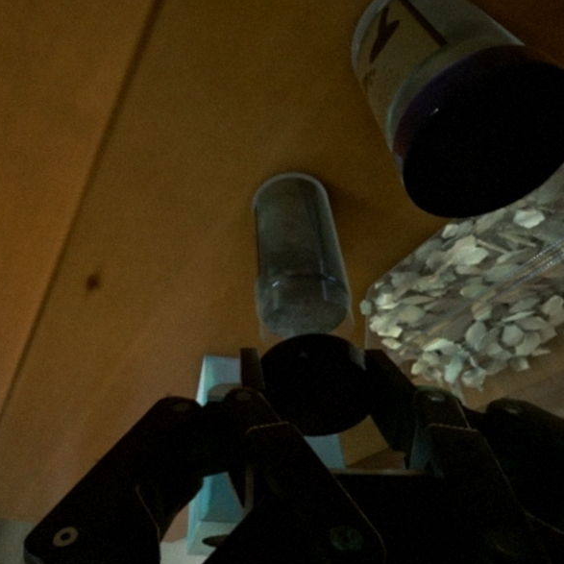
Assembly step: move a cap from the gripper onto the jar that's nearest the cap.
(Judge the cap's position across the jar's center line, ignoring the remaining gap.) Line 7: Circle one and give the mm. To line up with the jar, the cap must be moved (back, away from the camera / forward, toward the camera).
Forward, toward the camera, 2.2 mm
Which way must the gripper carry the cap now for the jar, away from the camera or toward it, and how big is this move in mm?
Toward the camera, 2.2 mm.
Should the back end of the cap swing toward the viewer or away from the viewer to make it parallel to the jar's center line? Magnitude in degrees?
Away, 13°
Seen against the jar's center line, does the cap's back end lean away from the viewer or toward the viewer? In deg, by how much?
Toward, 13°
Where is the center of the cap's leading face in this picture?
[311, 375]
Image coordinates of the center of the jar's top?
[304, 315]
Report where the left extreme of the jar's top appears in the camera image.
[262, 320]
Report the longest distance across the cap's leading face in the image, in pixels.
115 px
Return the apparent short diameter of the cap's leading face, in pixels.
79 px
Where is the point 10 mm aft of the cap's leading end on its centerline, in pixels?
[314, 395]
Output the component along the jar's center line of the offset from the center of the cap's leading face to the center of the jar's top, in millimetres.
29.5 mm
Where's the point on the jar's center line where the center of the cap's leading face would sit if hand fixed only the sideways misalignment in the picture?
[312, 372]
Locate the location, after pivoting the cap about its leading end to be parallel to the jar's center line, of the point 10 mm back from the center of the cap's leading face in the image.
[314, 398]
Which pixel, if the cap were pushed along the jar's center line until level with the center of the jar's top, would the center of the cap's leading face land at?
[303, 318]
